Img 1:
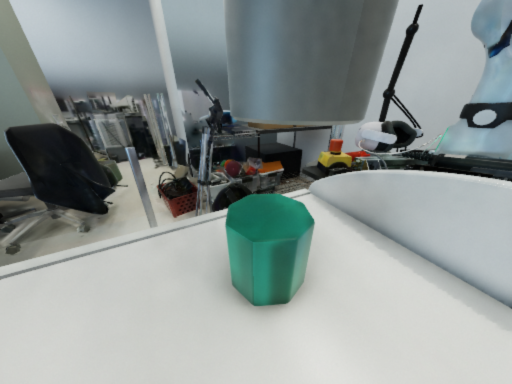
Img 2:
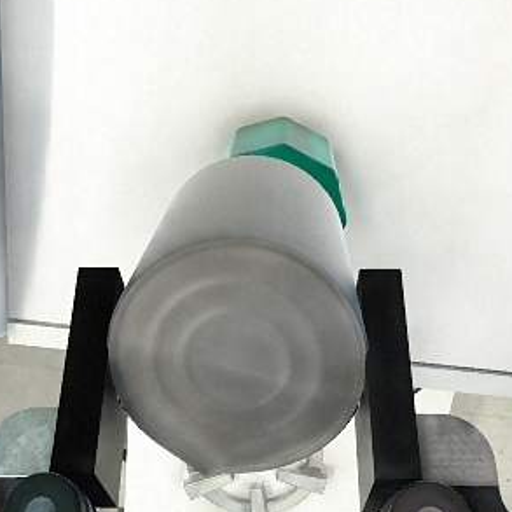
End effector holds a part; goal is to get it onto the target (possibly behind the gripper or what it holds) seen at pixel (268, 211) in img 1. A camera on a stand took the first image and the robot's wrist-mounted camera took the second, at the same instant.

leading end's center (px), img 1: [292, 118]
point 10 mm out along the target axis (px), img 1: [268, 192]
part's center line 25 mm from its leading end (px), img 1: [302, 21]
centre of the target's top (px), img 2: [275, 215]
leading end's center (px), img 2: [251, 245]
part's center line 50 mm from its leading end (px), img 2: [239, 334]
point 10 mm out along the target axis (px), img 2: [274, 227]
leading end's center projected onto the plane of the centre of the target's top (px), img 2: [257, 196]
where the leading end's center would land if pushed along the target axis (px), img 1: [284, 213]

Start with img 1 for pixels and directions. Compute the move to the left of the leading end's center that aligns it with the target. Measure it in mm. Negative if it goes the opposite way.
+7.6

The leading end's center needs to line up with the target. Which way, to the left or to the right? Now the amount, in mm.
left, 7.6 mm

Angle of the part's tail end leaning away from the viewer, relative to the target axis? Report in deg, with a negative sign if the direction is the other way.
-1

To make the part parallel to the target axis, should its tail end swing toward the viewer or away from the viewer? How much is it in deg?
away, 1°

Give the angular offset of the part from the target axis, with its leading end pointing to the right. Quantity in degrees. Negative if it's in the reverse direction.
-1

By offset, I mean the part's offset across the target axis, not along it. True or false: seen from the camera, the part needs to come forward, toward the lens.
False

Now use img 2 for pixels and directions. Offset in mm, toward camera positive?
5.3 mm

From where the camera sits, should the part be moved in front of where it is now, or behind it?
behind
